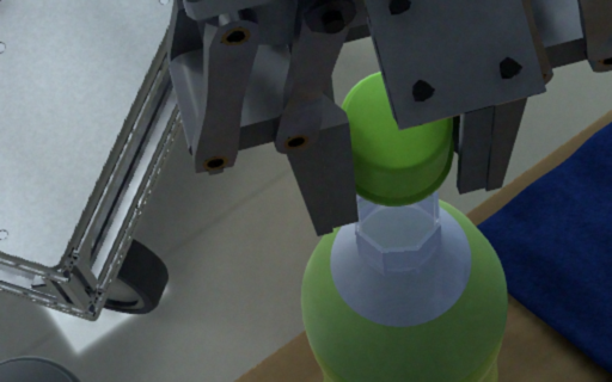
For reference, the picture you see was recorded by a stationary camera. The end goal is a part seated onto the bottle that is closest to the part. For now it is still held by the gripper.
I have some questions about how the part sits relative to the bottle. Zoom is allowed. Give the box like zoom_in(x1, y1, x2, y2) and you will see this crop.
zoom_in(280, 10, 560, 290)
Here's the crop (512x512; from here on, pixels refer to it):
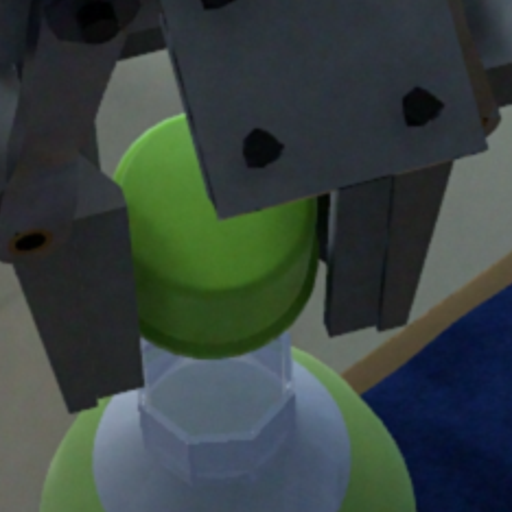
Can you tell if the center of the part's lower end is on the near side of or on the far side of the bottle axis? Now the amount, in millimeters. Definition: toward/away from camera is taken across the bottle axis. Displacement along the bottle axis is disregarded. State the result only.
7.6 mm to the far side
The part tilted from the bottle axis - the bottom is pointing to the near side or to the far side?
far side
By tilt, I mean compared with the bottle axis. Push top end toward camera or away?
away
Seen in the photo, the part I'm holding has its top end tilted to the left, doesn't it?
No
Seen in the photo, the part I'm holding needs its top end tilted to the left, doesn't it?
Yes
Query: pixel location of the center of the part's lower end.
(209, 257)
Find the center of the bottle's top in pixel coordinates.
(214, 369)
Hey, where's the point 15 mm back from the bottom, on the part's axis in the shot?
(211, 220)
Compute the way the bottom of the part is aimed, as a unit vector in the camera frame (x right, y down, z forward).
[0.04, 0.33, 0.94]
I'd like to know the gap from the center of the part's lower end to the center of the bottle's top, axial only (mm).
24.5
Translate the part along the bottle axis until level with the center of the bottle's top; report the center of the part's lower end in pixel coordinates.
(214, 326)
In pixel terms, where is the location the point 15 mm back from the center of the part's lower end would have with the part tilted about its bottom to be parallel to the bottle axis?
(205, 210)
